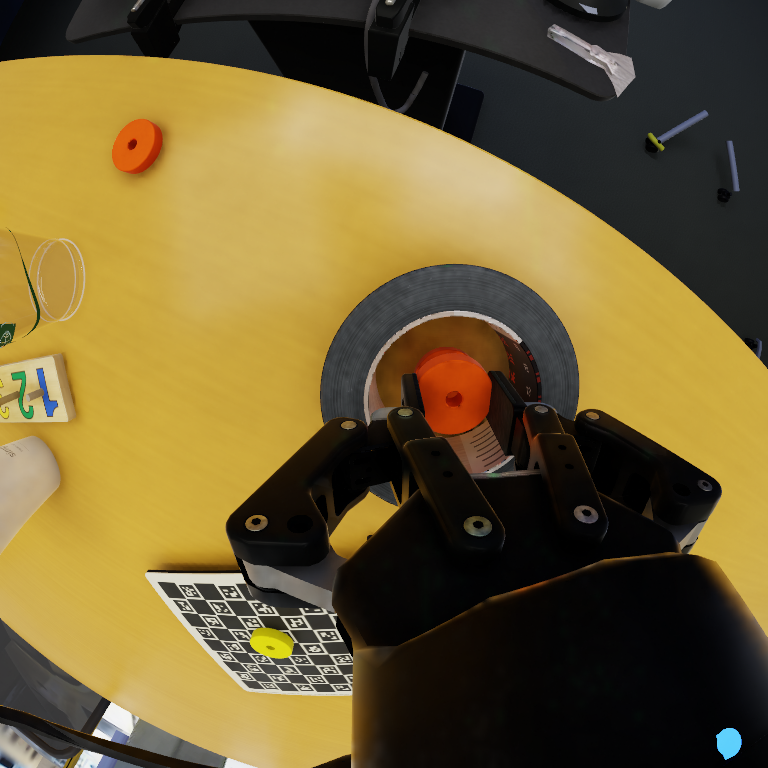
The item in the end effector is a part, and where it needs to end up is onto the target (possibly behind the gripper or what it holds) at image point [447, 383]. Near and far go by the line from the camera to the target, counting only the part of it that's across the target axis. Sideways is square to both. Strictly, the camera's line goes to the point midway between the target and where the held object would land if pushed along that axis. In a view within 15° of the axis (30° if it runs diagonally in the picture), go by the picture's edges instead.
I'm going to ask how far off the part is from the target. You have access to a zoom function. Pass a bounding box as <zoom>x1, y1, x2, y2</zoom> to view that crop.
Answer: <zoom>400, 300, 540, 440</zoom>
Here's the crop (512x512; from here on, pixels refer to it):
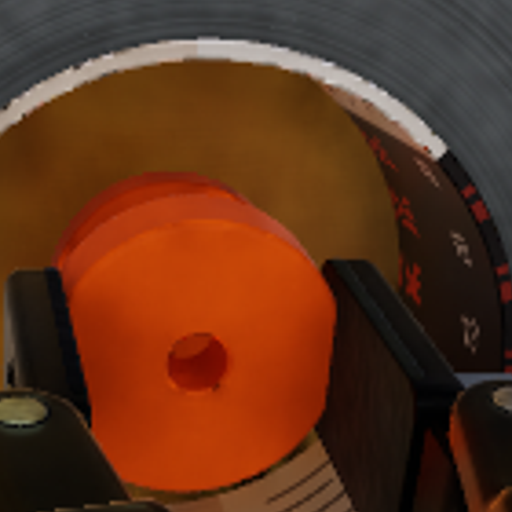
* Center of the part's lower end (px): [183, 329]
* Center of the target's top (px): [174, 304]
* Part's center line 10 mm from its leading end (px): [198, 364]
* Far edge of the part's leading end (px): [232, 441]
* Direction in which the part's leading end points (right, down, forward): [-0.01, -0.41, 0.91]
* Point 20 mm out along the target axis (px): [192, 345]
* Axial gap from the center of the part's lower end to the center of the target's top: 28.0 mm
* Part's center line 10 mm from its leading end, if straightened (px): [194, 353]
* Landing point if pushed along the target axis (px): [159, 273]
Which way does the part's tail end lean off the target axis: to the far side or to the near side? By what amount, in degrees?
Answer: 9° to the far side
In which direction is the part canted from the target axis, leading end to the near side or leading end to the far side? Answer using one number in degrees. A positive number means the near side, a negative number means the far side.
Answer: 9
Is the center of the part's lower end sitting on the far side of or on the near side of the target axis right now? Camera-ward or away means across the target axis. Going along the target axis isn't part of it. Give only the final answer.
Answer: Near side
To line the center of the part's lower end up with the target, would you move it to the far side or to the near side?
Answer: Far side
